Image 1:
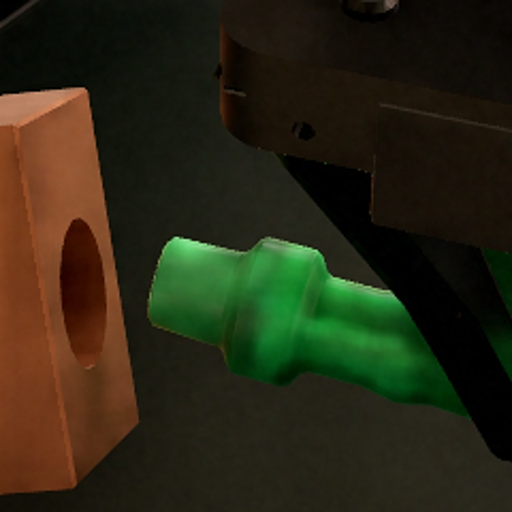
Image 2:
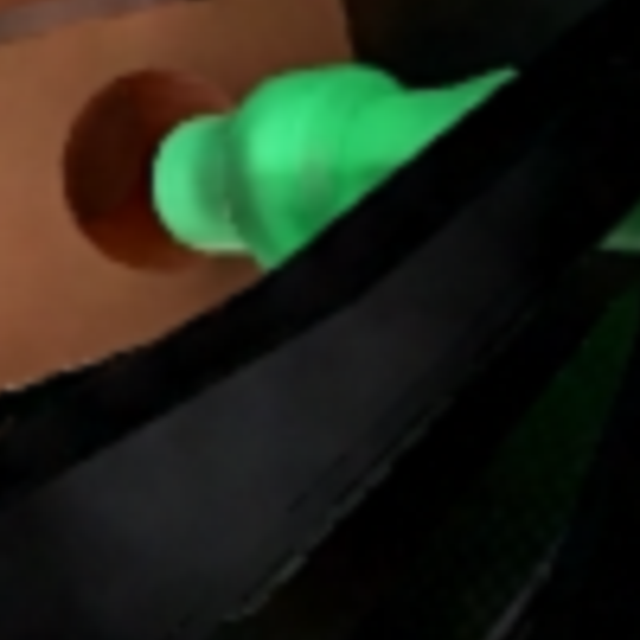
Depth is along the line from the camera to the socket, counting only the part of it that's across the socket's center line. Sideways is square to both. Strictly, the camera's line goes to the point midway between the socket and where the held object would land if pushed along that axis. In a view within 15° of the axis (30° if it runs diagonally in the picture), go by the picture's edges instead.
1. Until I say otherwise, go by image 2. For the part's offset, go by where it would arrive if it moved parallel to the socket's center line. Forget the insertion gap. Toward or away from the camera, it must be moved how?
Away from the camera
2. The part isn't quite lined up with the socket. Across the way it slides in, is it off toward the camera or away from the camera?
toward
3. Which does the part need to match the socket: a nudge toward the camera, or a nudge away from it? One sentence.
It needs a nudge away from the camera.
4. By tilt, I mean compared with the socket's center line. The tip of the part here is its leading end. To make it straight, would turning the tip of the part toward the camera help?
No
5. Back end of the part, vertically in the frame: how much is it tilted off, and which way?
12°, up
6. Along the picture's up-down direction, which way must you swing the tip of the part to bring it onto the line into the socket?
Upward
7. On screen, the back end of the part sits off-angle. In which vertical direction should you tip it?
Down
